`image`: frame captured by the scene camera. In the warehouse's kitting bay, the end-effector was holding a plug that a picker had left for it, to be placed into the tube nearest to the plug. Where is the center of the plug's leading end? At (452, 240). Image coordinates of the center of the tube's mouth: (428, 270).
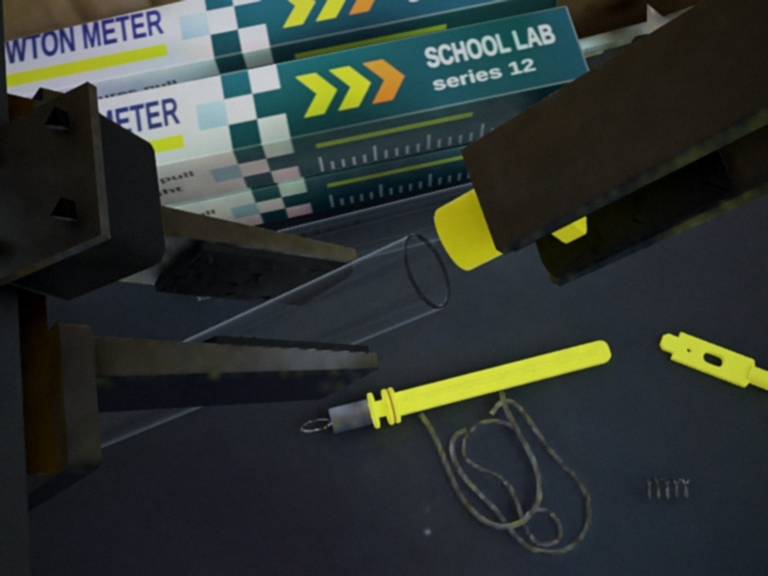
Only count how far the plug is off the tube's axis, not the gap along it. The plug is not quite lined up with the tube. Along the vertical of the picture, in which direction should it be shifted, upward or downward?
Downward
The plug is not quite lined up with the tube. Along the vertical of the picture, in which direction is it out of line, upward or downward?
Upward
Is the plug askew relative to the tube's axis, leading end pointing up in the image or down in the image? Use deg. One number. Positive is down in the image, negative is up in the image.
3
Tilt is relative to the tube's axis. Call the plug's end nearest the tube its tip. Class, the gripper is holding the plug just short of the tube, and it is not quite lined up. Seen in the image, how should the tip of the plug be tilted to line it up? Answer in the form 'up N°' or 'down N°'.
up 3°
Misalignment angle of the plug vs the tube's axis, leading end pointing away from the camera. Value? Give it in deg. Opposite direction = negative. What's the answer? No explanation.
-5
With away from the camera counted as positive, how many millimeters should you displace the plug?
-3.8 mm
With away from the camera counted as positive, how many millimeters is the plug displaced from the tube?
3.8 mm
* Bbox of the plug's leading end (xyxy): [433, 209, 470, 271]
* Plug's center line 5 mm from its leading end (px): (470, 230)
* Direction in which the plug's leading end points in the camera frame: [-0.81, 0.42, 0.41]
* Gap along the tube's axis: 7.0 mm
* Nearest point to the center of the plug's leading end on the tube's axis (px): (453, 259)
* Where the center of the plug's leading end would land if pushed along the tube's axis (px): (427, 251)
